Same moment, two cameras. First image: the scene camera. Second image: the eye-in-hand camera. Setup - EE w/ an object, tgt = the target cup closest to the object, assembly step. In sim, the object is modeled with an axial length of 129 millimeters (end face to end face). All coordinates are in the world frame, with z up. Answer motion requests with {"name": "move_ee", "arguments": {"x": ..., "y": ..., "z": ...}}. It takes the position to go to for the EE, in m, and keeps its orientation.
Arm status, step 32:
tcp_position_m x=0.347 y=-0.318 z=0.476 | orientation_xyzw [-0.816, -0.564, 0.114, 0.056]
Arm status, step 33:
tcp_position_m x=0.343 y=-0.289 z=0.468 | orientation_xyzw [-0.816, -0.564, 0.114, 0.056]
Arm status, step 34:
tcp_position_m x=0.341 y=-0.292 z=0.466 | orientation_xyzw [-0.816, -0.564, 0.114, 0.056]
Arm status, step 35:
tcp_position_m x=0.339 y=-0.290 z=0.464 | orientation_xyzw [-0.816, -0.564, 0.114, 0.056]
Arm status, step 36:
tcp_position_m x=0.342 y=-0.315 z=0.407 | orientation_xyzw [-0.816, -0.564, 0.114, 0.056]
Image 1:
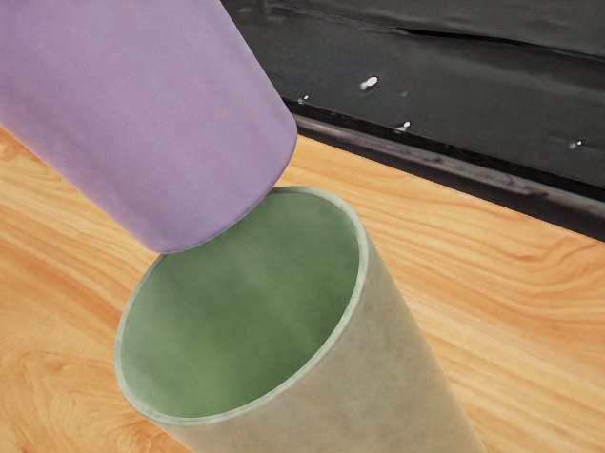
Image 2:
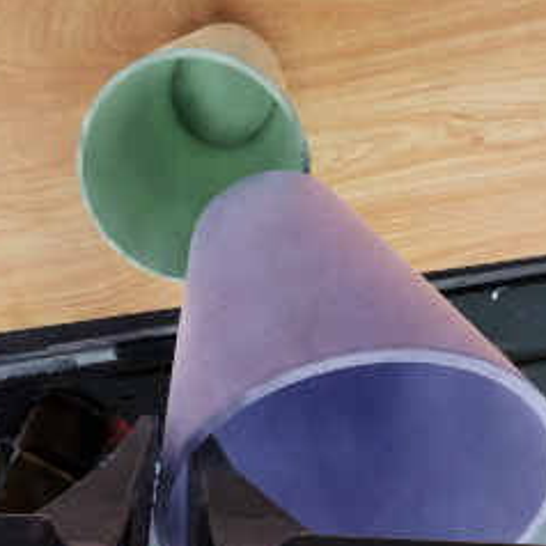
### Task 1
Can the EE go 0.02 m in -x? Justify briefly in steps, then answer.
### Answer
Now at x=0.342 y=-0.315 z=0.407
Move by x=-0.020 y=0.000 z=0.000
x: 0.342 - 0.020 = 0.322
y: -0.315 + 0.000 = -0.315
z: 0.407 + 0.000 = 0.407
Answer: {"name": "move_ee", "arguments": {"x": 0.322, "y": -0.315, "z": 0.407}}
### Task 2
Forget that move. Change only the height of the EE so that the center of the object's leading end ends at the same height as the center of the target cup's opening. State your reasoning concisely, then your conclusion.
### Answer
Now at x=0.342 y=-0.315 z=0.407
Move by x=0.000 y=0.000 z=-0.013
x: 0.342 + 0.000 = 0.342
y: -0.315 + 0.000 = -0.315
z: 0.407 - 0.013 = 0.394
Answer: {"name": "move_ee", "arguments": {"x": 0.342, "y": -0.315, "z": 0.394}}
